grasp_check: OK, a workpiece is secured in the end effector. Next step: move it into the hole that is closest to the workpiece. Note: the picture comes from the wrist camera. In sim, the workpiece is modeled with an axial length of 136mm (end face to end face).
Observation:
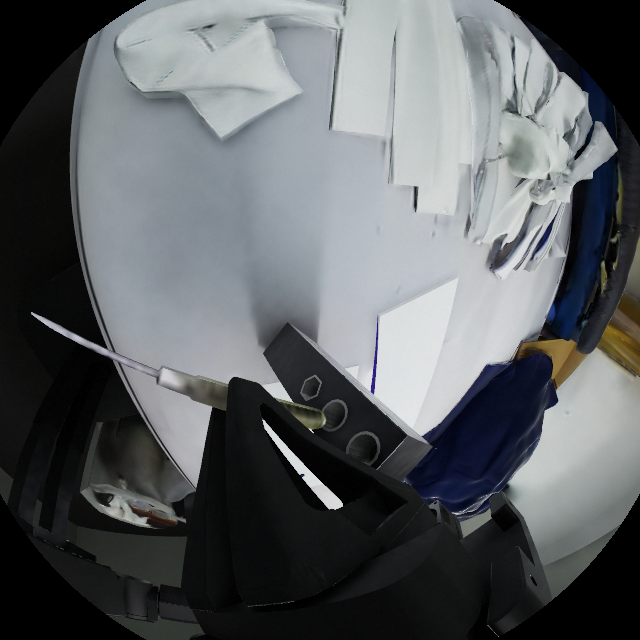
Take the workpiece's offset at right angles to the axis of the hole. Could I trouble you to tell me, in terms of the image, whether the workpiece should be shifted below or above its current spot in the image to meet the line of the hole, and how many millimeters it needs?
Above, 5.0 mm
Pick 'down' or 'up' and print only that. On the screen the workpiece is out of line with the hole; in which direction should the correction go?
up
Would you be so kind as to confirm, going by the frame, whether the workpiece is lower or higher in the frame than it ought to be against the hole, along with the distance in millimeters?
Lower, 5.0 mm
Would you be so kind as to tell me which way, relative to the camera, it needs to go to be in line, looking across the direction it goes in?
Toward the camera
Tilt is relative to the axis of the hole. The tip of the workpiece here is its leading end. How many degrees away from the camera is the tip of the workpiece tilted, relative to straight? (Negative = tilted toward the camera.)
4.2°
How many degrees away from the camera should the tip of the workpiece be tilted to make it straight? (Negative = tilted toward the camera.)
-4.2°
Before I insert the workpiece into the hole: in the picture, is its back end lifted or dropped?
Dropped
